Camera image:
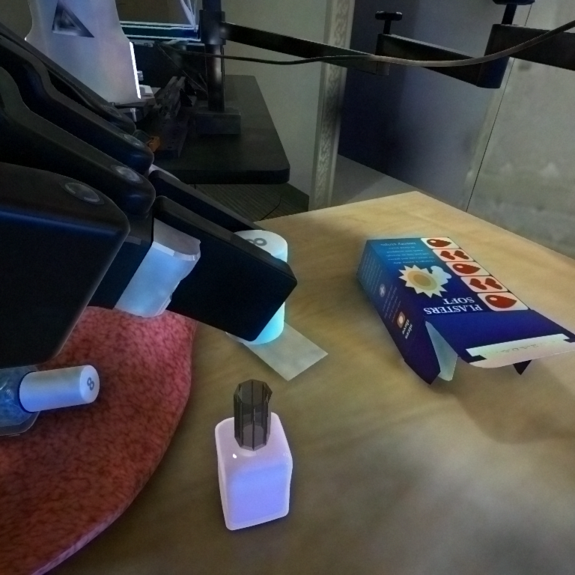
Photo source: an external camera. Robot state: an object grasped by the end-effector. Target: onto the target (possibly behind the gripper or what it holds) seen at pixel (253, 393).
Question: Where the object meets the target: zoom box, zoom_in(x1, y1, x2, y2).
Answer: zoom_in(110, 190, 420, 500)
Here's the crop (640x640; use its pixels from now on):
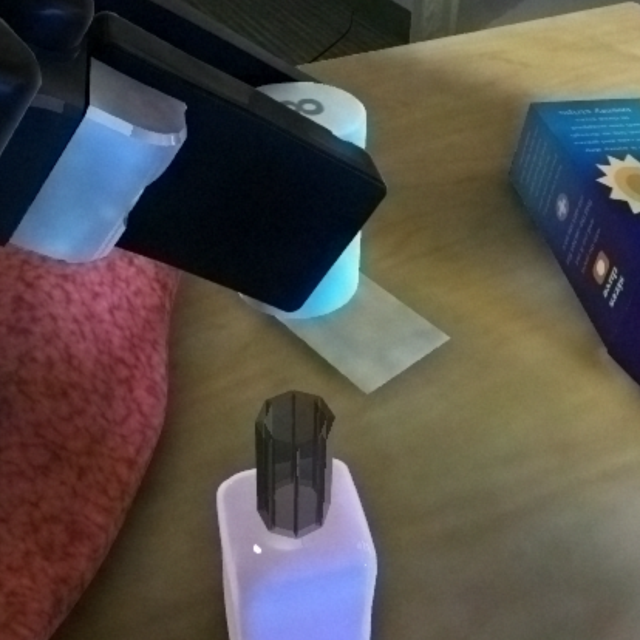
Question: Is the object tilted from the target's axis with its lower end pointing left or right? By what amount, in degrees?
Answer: Left, 1°
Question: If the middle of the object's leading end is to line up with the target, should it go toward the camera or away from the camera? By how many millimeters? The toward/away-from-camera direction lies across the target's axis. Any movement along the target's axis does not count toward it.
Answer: Away, 3.3 mm
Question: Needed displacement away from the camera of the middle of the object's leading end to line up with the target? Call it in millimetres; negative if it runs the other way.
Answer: 3.3
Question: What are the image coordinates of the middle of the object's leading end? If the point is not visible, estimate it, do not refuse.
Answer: (296, 278)
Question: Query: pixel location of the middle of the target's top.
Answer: (295, 419)
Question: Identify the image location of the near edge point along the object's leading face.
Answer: (296, 319)
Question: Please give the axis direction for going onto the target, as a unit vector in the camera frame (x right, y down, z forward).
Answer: [-0.05, 0.83, 0.55]
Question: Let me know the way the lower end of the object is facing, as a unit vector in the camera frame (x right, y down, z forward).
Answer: [-0.06, 0.84, 0.54]
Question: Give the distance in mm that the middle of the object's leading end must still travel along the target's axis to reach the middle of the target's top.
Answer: 33.3 mm
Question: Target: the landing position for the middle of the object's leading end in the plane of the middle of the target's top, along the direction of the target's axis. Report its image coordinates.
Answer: (296, 434)
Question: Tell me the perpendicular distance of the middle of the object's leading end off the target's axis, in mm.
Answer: 3.3 mm
